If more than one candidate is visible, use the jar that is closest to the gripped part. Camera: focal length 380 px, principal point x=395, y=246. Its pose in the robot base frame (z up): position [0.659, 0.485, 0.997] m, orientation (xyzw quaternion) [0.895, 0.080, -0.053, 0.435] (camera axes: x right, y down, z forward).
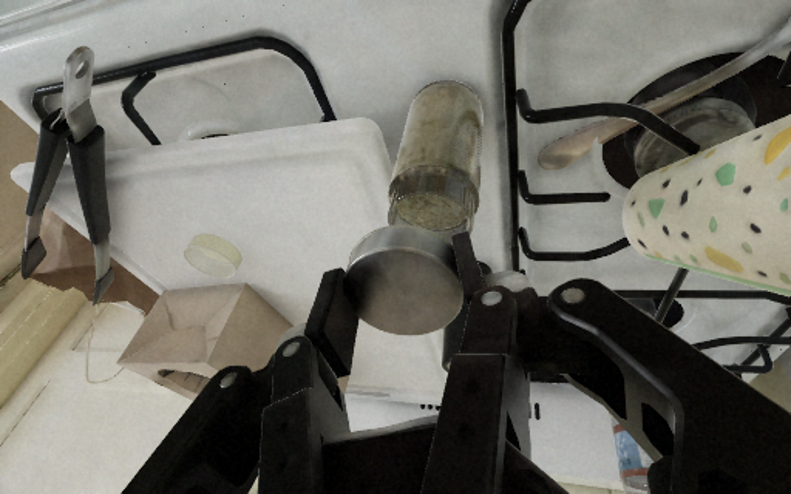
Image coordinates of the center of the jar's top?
x=429, y=223
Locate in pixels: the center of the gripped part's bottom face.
x=405, y=272
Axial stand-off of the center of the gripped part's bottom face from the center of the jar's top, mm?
30.2 mm
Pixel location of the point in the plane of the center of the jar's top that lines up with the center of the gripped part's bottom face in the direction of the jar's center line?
x=415, y=216
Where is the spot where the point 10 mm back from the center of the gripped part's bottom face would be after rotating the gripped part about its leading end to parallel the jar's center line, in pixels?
x=402, y=293
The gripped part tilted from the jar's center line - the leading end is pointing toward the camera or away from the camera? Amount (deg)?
14 degrees away
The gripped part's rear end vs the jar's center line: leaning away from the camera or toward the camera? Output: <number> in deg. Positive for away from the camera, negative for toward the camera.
-14
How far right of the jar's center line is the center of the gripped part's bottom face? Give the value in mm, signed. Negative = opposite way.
-6.5
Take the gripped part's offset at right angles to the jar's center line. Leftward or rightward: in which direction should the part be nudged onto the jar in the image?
Rightward
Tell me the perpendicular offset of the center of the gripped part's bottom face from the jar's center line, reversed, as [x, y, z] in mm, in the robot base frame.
[6.6, -2.8, 0.0]
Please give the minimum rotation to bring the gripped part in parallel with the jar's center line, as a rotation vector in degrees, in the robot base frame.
[14, 0, 0]
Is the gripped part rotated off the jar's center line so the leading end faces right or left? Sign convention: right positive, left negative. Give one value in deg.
-1
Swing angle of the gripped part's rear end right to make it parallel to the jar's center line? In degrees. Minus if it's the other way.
-1
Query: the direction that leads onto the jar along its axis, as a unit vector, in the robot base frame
[0.00, 0.00, -1.00]
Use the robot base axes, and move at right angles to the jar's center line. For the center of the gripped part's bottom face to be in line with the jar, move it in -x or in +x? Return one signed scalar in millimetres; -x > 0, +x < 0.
-6.6
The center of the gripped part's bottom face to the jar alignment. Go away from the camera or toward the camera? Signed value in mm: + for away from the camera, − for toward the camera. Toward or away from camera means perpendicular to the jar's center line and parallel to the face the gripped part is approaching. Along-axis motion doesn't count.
3.1
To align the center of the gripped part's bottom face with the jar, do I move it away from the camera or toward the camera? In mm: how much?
3.1 mm away
